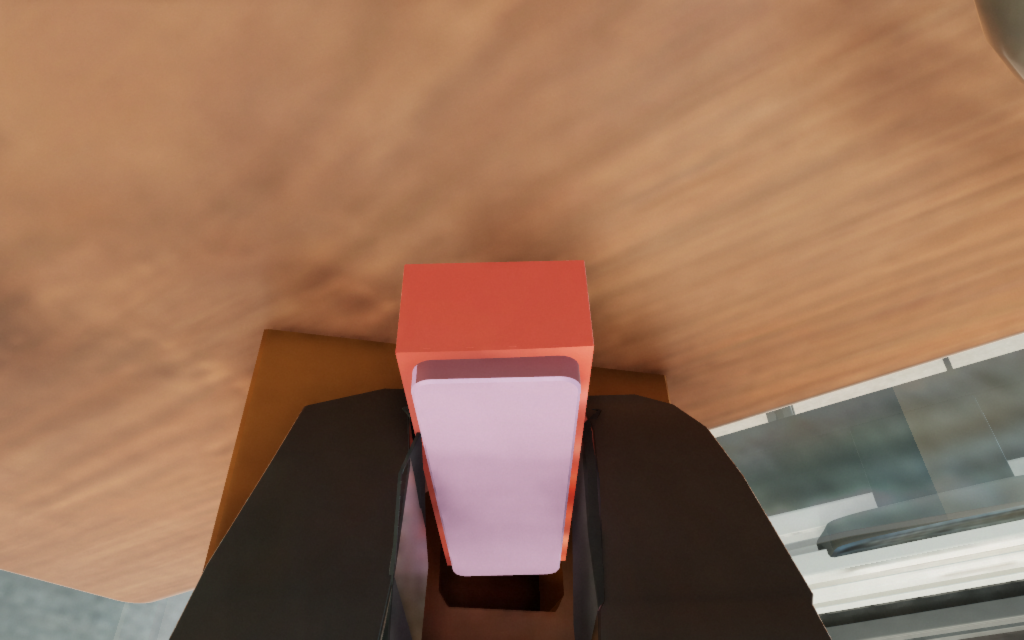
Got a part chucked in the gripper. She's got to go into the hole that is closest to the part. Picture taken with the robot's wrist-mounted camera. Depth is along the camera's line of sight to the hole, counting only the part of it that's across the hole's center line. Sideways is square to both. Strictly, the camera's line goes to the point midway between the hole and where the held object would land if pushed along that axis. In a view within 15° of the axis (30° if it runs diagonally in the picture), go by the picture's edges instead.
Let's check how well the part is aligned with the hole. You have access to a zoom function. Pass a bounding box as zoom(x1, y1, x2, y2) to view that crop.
zoom(320, 180, 780, 640)
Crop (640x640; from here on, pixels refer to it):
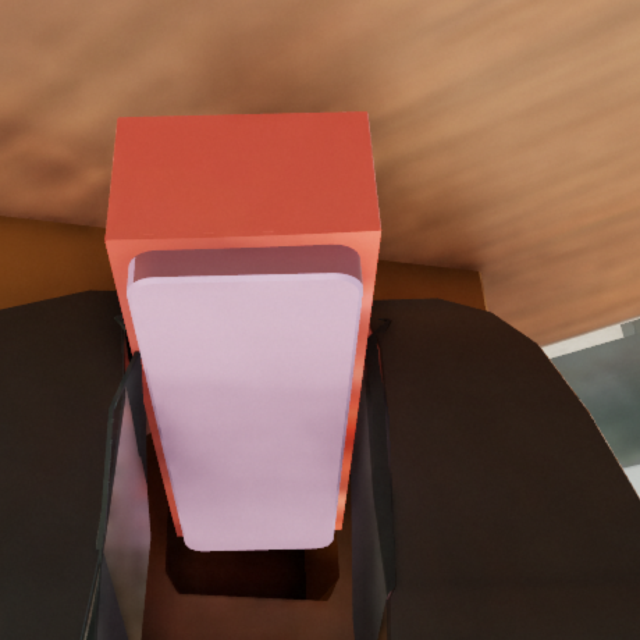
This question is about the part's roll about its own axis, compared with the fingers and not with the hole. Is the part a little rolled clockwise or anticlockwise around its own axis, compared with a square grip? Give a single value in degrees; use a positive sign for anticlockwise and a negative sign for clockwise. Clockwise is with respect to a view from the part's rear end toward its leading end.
0.8
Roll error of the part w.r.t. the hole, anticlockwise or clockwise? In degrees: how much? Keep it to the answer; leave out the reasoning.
anticlockwise, 0.1°
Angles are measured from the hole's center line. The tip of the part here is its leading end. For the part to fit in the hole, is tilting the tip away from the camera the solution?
No
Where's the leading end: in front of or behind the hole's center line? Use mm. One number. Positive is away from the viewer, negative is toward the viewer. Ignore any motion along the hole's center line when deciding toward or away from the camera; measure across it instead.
1.9
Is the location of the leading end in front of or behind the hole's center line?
behind
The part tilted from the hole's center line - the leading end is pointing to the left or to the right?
right
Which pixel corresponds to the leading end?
[258, 494]
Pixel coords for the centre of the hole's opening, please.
[253, 528]
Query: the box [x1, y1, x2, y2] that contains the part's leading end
[177, 436, 340, 556]
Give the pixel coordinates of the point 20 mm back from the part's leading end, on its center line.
[254, 400]
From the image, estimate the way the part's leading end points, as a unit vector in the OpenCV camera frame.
[0.01, 0.62, 0.79]
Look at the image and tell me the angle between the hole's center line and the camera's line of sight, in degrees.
23.0°
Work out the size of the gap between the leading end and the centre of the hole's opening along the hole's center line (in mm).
3.1 mm
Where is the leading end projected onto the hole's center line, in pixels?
[260, 517]
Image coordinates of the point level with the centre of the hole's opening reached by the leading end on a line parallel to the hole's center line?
[252, 506]
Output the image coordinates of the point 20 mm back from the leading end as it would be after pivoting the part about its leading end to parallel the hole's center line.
[311, 401]
